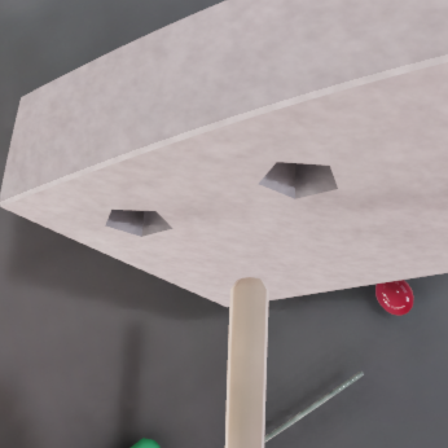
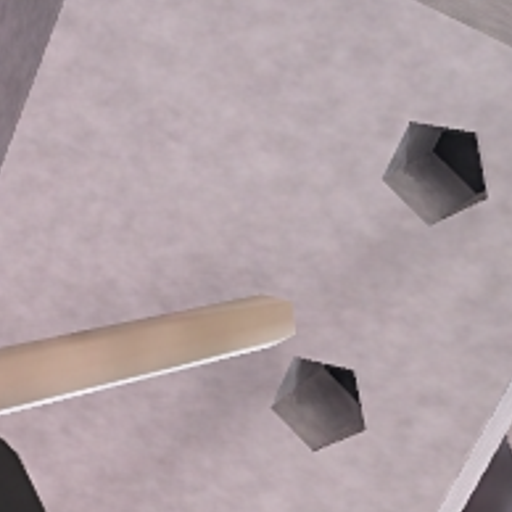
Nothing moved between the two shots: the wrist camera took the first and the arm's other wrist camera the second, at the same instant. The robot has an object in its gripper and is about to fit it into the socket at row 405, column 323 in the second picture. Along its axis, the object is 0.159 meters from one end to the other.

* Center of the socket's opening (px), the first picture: (297, 178)
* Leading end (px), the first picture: (249, 276)
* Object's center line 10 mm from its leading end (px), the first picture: (246, 360)
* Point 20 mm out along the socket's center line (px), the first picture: (295, 354)
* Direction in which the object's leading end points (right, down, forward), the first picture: [0.03, -0.99, 0.13]
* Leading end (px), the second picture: (283, 319)
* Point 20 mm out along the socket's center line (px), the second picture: (237, 473)
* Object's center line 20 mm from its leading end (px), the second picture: (169, 346)
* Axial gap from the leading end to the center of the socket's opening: 9 mm
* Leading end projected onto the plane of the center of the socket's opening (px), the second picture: (319, 295)
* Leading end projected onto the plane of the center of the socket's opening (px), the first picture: (251, 210)
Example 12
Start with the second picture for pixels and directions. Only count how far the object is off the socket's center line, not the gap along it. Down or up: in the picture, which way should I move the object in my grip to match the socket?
down
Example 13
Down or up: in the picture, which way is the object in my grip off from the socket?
up
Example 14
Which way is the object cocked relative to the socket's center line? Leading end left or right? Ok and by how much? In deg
5 deg right
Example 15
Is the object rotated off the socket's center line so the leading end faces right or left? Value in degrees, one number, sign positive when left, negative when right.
-5
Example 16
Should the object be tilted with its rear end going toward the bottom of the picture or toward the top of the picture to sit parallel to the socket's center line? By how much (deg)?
8 deg down
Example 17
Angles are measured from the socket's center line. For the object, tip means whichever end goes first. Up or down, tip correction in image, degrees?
Up 8°
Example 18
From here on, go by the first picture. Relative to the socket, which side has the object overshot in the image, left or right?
Left
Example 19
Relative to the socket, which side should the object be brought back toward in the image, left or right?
Right
